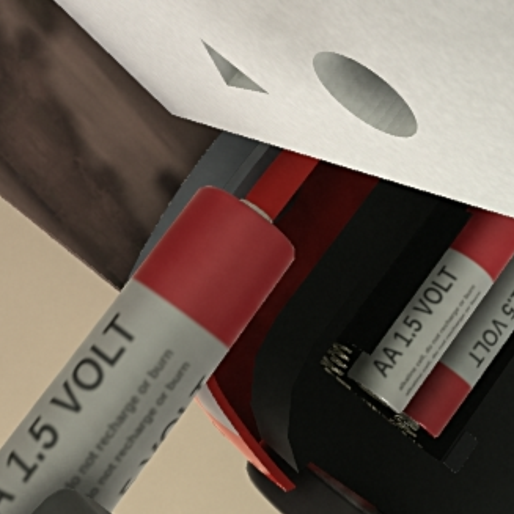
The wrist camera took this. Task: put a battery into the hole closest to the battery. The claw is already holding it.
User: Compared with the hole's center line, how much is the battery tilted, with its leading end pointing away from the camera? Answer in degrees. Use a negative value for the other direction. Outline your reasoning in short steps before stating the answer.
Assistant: Leading end at x=256, y=211
30 mm back along its center line: x=99, y=422
If it were straight, that would be at x=97, y=418
The difference has a component of 2.2 px closer to the camera
At about 1.62 px/mm, that's 2.2 / 1.62 = 1.4 mm
Its tail end leans asin(1.4 / 30) = 3° that way, so its leading end points farther from the camera
Final answer: 3
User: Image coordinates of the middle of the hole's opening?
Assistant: x=364, y=96
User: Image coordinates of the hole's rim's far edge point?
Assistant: x=350, y=112
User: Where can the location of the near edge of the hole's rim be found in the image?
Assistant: x=379, y=76
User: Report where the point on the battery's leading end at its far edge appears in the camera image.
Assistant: x=250, y=220
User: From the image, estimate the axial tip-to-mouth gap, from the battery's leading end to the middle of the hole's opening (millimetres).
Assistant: 19.7
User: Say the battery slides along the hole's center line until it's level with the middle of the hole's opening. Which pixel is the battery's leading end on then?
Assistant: x=352, y=86
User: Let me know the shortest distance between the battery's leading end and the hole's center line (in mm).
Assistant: 1.9
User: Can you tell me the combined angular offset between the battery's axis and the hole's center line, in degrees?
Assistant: 3
